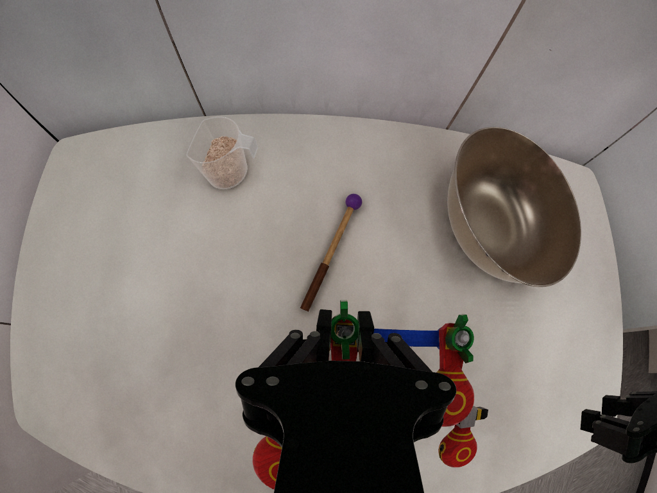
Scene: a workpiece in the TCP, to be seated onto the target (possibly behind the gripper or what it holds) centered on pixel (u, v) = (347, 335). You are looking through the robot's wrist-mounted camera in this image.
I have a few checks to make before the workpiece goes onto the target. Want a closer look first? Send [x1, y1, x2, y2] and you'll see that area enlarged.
[280, 280, 380, 380]
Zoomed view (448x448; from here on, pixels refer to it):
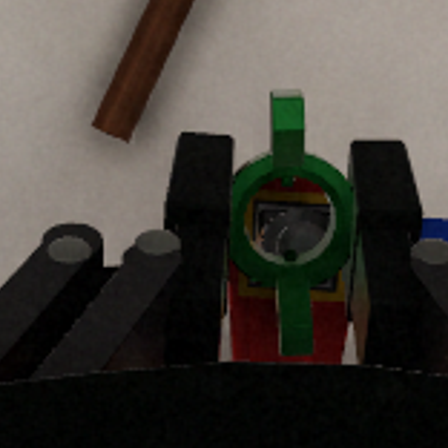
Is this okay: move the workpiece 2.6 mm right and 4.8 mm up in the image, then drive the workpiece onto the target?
No. That move goes the wrong way. Tilt the workpiece's rear end 4.1° right and 5.1° up in the image, pivoting on its leading end. Move the workpiece 2.6 mm right and 4.8 mm down in the image. Then guide it straight on.
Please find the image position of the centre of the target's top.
[305, 247]
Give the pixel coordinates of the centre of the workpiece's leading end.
[287, 213]
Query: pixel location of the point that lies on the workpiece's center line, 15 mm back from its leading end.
[291, 225]
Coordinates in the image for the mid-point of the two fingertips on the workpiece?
[287, 198]
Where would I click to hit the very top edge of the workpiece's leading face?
[286, 147]
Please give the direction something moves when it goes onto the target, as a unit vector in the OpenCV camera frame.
[-0.06, 0.27, 0.96]
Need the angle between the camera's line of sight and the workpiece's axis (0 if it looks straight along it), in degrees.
6.2°
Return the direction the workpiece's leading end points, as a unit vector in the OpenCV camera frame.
[0.01, 0.18, 0.98]
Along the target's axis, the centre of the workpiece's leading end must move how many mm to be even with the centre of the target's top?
Hard to tell from nearly end-on: roughly 0 to 14 mm. A side view would help.
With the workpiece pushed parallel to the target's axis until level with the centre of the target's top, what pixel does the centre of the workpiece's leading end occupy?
[285, 213]
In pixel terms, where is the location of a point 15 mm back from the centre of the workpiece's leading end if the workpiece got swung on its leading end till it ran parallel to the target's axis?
[300, 214]
